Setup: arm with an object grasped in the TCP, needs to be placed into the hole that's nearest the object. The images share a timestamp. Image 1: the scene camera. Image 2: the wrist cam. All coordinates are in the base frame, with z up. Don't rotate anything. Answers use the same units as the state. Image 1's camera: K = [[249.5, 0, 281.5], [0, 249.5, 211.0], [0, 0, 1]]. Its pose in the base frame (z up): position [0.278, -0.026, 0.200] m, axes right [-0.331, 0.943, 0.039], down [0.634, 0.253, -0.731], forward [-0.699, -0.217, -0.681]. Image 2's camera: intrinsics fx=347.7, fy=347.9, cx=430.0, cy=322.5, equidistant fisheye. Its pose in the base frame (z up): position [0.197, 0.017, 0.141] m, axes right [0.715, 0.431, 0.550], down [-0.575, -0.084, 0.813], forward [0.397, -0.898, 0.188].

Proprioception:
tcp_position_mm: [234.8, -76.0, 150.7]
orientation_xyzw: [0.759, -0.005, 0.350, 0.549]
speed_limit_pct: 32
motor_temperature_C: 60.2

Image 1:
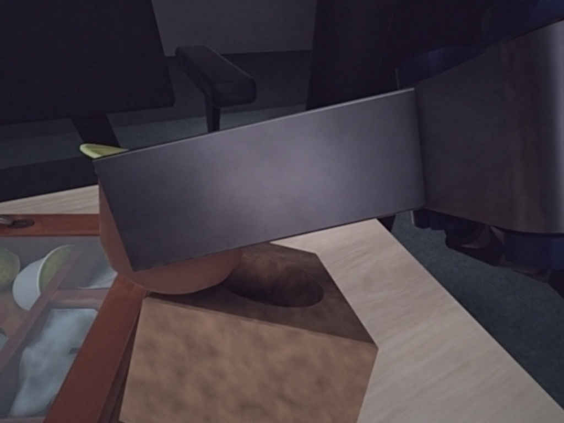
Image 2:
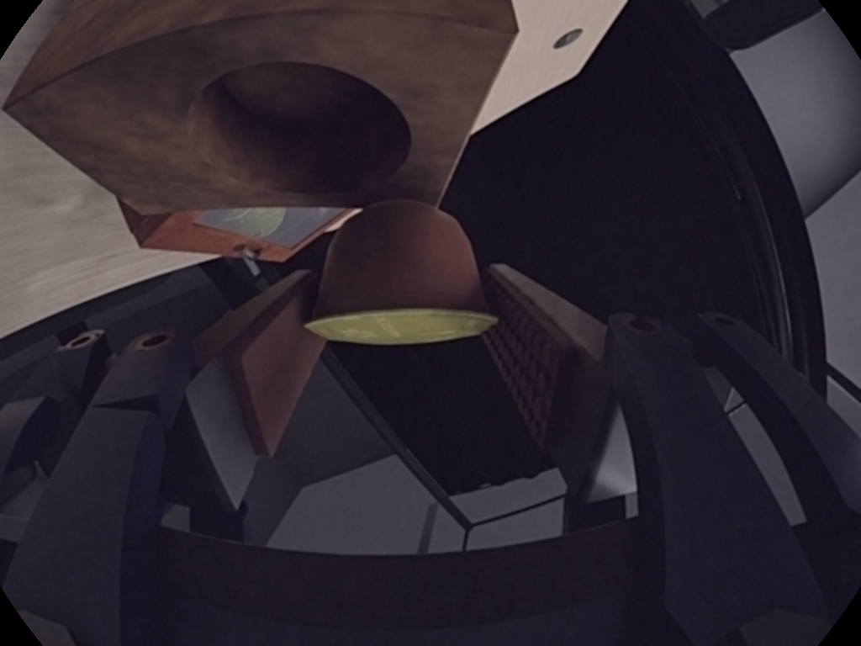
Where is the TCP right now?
[234.8, -76.0, 150.7]
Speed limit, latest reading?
32%
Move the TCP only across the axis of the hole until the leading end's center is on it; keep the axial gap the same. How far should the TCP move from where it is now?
[-25.4, 23.9, -20.5]
